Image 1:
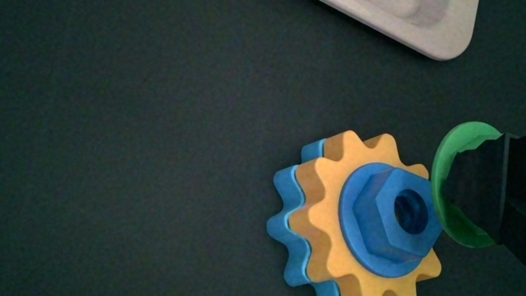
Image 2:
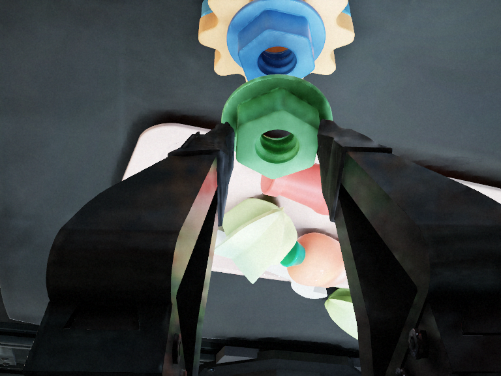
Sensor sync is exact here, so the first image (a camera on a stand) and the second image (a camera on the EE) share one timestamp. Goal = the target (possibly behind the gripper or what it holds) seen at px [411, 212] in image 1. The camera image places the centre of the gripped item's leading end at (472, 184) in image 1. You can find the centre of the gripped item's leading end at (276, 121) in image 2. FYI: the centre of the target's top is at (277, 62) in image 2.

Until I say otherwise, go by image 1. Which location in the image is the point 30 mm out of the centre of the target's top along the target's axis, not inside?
(489, 189)
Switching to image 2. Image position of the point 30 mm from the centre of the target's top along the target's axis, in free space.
(280, 131)
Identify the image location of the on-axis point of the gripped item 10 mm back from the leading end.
(277, 141)
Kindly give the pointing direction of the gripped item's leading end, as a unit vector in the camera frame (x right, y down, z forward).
[0.02, -0.71, 0.71]
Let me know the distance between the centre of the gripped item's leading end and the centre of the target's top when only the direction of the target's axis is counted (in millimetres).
24 mm
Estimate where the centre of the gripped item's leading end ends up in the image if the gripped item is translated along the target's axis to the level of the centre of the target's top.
(274, 68)
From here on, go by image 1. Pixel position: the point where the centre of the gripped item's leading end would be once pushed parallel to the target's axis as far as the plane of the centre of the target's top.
(412, 202)
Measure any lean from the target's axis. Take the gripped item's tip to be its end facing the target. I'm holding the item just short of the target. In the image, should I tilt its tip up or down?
Down
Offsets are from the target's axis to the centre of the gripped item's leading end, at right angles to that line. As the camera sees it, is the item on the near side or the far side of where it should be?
the far side
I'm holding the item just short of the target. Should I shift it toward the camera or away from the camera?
I should shift it toward the camera.
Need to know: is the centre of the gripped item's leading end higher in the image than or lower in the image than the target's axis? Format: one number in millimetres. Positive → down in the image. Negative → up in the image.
-3
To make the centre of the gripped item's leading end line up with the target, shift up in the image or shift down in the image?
Down
